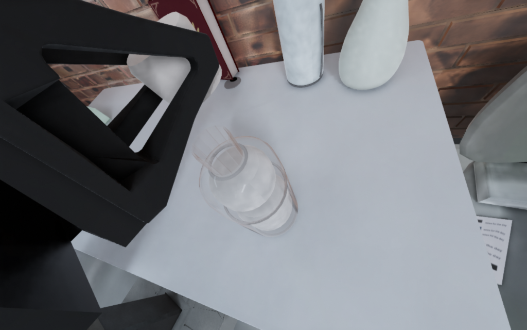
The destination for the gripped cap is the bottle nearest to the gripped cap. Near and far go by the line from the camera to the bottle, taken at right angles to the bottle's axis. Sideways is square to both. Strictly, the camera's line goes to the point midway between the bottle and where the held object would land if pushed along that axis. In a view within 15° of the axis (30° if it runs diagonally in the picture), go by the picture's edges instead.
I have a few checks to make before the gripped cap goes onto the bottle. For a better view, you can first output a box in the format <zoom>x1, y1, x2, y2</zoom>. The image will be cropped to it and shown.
<zoom>90, 0, 270, 180</zoom>
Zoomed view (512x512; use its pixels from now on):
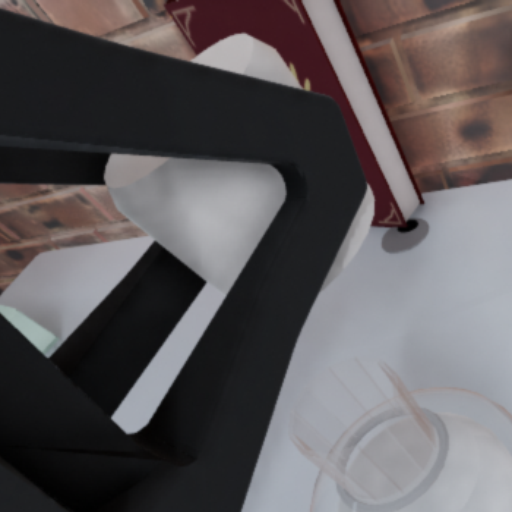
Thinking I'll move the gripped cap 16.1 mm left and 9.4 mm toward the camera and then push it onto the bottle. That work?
No. Swing the gripped cap's rear end 9° right, pivoting on its leading end. Then make that move, and push it straight on.
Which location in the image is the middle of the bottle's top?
(342, 404)
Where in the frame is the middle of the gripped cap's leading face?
(303, 245)
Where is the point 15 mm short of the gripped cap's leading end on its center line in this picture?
(245, 185)
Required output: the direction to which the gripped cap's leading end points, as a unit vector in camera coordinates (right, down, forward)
[0.40, 0.37, 0.84]
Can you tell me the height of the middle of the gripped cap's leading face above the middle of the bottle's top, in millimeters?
32.8 mm
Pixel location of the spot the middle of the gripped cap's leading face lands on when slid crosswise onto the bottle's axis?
(254, 309)
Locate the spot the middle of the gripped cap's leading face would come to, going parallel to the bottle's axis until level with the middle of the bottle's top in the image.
(376, 349)
